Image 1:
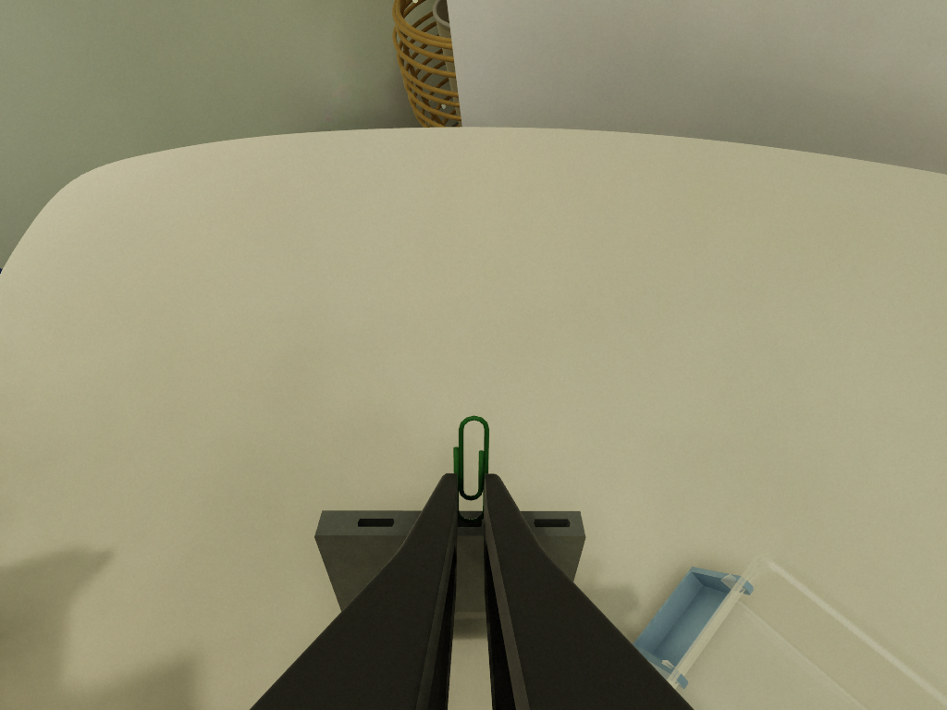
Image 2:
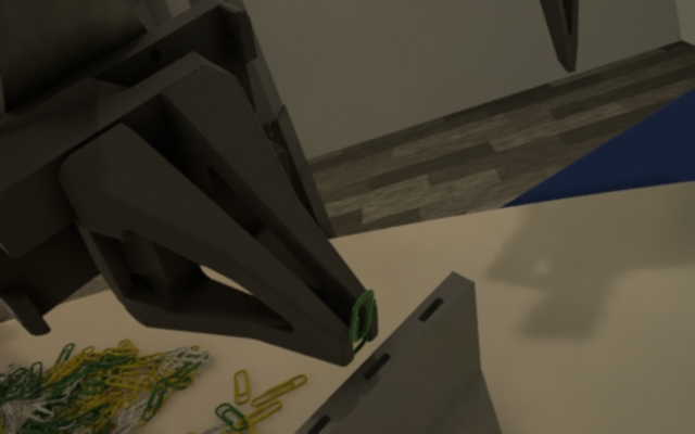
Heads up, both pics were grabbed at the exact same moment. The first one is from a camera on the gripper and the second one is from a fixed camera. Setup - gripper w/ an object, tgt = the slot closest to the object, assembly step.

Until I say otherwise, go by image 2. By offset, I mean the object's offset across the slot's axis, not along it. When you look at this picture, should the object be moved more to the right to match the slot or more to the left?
right
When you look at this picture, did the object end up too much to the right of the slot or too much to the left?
left
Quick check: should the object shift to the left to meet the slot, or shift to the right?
It should shift to the right.
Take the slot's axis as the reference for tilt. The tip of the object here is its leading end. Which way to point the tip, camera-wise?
Toward the camera.
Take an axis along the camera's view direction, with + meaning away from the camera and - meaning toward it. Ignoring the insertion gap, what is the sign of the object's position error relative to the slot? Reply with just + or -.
+
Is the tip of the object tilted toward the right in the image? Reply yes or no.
no
